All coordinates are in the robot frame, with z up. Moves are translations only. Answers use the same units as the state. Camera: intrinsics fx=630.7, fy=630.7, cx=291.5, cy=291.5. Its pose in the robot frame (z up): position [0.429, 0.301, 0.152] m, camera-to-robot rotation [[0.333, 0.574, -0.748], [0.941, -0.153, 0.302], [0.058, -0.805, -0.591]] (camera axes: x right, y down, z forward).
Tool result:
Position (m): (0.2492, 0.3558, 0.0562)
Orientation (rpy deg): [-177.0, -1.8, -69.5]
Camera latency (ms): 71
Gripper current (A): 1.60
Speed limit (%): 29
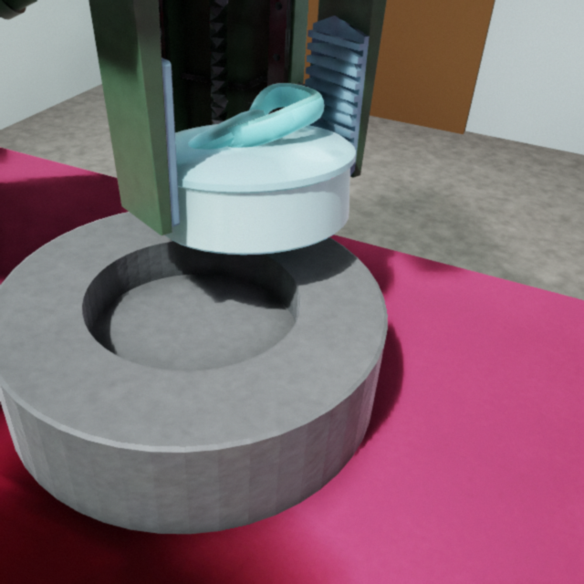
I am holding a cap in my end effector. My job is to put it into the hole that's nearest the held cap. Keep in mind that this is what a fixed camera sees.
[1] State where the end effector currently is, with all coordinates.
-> (0.2492, 0.3558, 0.0562)
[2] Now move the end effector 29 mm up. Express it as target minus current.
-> (0.0000, 0.0000, 0.0290)
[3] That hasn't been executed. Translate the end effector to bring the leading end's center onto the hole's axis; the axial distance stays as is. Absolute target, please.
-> (0.2709, 0.3306, 0.0562)
